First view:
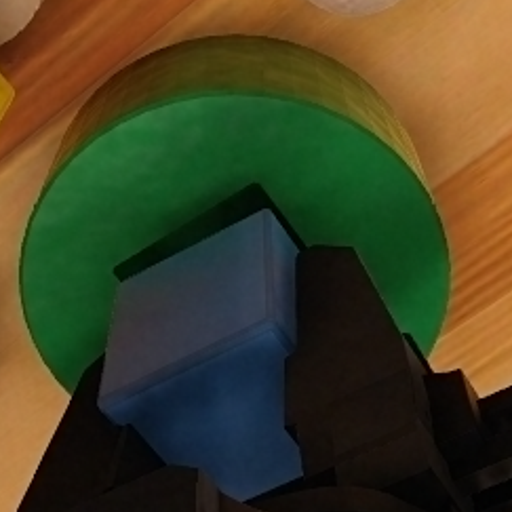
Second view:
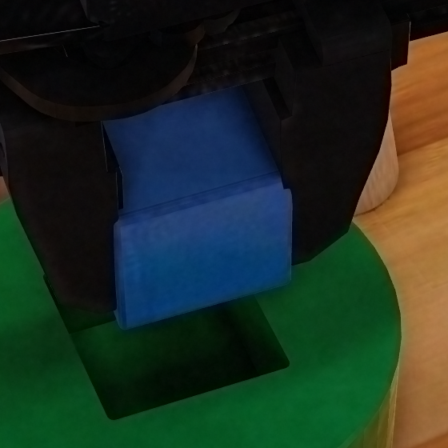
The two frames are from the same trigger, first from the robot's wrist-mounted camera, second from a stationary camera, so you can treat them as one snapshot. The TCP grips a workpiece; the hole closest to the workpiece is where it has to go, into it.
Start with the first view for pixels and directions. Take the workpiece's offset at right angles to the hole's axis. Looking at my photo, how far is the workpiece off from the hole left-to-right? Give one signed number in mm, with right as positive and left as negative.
+1 mm

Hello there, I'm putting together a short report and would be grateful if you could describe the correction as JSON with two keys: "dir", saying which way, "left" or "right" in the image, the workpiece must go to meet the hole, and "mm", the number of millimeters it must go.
{"dir": "left", "mm": 1}

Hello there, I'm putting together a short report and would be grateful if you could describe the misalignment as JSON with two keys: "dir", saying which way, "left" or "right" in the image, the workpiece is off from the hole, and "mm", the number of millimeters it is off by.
{"dir": "right", "mm": 1}

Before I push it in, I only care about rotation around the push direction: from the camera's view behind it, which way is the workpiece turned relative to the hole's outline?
Clockwise

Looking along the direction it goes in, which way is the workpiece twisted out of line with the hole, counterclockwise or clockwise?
It's twisted 3° clockwise out of line.

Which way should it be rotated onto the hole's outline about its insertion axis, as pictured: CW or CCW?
CCW

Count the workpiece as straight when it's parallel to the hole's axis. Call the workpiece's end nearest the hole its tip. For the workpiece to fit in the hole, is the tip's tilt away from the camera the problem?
No

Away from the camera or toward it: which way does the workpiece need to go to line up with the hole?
away

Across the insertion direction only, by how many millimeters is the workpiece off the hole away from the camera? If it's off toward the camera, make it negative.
-6 mm

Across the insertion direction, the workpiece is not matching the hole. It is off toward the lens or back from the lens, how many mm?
Toward the lens, 6 mm.
